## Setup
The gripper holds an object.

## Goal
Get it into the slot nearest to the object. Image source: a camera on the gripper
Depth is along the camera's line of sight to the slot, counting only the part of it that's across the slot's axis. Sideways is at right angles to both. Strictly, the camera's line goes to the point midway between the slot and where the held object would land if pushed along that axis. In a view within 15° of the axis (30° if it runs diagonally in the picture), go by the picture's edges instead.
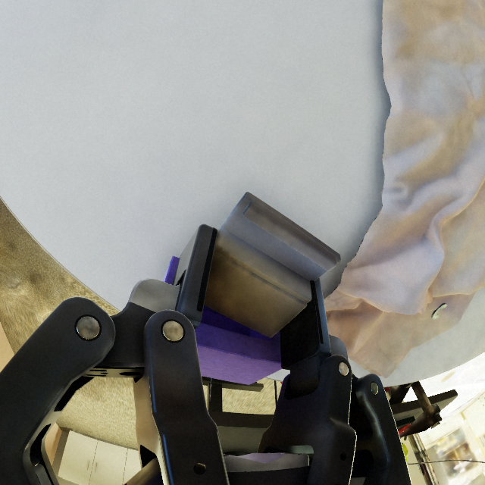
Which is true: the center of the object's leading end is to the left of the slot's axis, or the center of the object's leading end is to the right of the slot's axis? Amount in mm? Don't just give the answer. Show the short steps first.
Leading end at (233, 300), slot at (229, 310)
Gap along the axis ≈ 6.7 mm
Pushed straight in, it lands at (226, 307)
Its miss has a component of 4.6 px to the left
Scale that way ≈ 2.24 px/mm
Offset = 4.6 / 2.24 = 2.1 mm
Final answer: Left, 2.1 mm
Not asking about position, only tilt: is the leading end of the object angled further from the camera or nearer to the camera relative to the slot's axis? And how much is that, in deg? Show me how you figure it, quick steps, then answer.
Leading end at (233, 300)
30 mm back along its center line: (274, 262)
If it were straight, that would be at (270, 256)
The difference has a component of 1.4 px nearer to the camera
At about 1.67 px/mm, that's 1.4 / 1.67 = 0.8 mm
Its rear end leans asin(0.8 / 30) = 2° that way, so its leading end points further from the camera
Final answer: Further, 2 degrees
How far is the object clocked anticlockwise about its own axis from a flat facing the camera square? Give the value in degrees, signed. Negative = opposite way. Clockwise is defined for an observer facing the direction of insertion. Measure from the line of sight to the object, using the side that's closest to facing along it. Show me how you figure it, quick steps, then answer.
Across its leading end, its midline runs from (188, 275) to (273, 320)
Square to the camera, that would run from (200, 262) to (266, 336)
So it's rolled about 26° anticlockwise
Final answer: +26
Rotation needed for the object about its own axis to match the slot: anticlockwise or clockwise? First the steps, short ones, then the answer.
Across its leading end, its midline runs from (188, 275) to (273, 320)
Matched to the slot, that would run from (186, 282) to (273, 314)
So it's rolled about 9° clockwise
Final answer: Anticlockwise
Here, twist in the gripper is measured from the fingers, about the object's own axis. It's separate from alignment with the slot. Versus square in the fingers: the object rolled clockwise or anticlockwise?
Clockwise
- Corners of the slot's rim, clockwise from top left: (187, 277), (270, 305), (271, 341), (178, 315)
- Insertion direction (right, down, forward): [-0.46, 0.65, 0.60]
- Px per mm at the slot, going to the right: 2.2
